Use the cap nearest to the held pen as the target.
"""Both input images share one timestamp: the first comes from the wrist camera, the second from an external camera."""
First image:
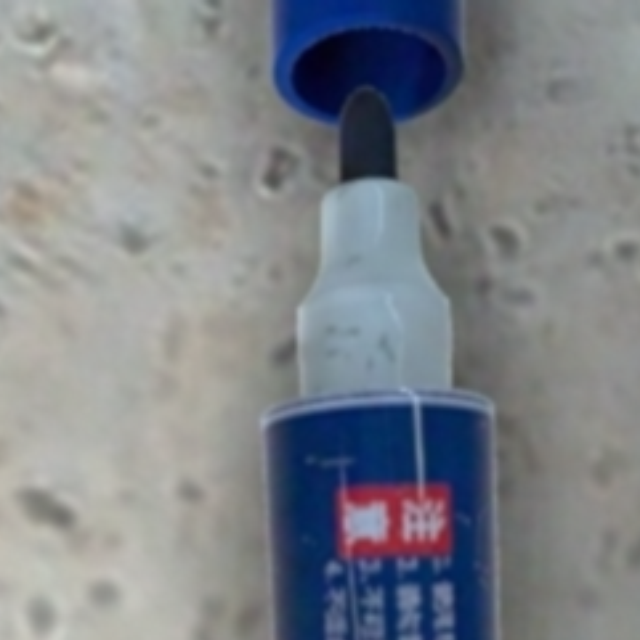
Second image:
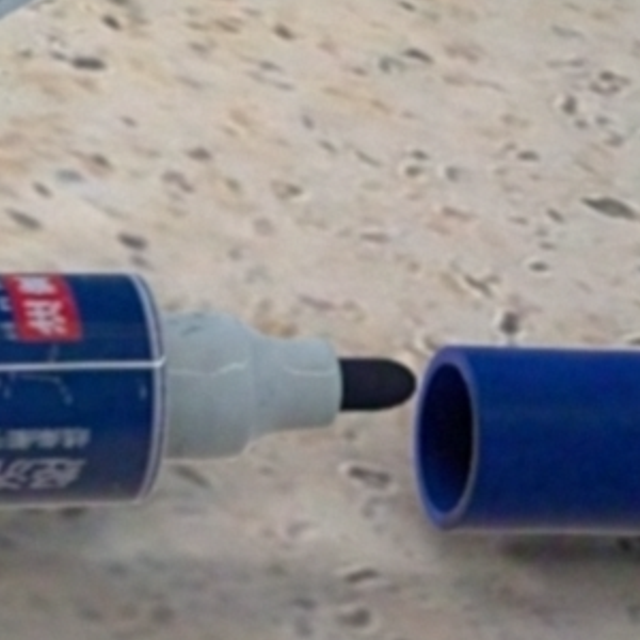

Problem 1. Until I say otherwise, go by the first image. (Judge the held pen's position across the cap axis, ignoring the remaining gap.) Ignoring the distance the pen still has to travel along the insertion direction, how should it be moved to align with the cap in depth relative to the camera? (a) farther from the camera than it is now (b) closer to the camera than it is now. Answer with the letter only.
a

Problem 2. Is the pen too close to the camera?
Yes.

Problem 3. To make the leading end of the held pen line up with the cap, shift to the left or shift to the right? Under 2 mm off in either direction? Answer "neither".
neither

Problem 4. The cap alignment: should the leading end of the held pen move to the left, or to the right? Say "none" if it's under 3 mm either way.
none

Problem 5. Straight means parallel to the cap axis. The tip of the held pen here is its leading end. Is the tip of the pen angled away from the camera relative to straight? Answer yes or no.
no

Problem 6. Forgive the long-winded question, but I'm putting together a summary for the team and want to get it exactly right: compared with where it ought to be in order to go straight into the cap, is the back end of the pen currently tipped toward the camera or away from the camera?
Away
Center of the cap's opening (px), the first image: x=368, y=77
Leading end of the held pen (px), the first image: x=365, y=89
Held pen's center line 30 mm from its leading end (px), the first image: x=379, y=493
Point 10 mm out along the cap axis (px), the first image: x=371, y=207
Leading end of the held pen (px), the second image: x=416, y=383
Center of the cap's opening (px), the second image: x=445, y=438
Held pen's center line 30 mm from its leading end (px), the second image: x=61, y=389
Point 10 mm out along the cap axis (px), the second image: x=331, y=435
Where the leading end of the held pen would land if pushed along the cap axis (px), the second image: x=457, y=384
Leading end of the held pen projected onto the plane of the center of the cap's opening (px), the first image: x=363, y=38

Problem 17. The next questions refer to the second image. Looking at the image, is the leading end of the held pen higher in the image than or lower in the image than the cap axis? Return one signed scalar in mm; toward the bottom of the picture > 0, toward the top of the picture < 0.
-4

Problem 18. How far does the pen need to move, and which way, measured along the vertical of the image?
4 mm toward the bottom
